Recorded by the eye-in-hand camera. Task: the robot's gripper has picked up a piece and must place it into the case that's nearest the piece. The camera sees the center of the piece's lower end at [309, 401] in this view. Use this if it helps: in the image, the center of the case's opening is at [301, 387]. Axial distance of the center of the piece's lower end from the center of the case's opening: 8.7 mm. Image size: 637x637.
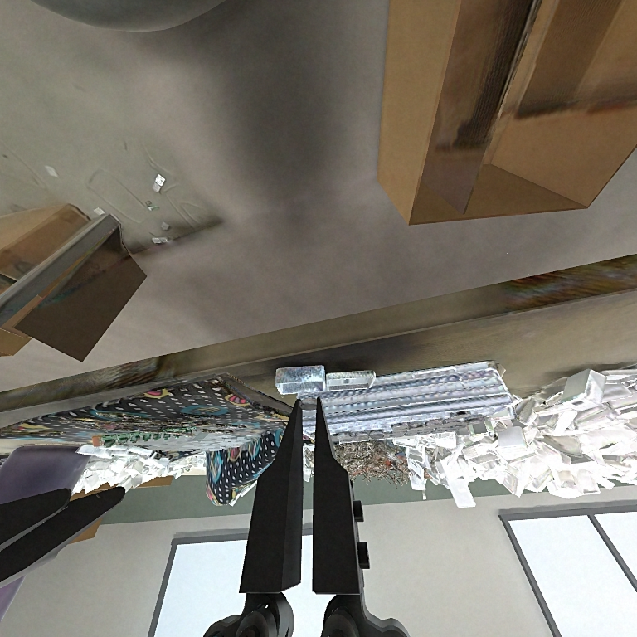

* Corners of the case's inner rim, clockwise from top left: [277, 384], [323, 381], [323, 390], [282, 393]
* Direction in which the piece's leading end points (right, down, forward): [-0.05, -0.76, 0.65]
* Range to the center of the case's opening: 12.1 cm
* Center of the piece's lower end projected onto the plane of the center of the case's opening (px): [309, 384]
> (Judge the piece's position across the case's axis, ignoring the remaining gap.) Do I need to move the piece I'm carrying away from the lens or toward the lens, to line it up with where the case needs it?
I need to move it away from the lens.
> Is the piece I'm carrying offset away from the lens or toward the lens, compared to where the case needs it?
It's offset toward the lens.
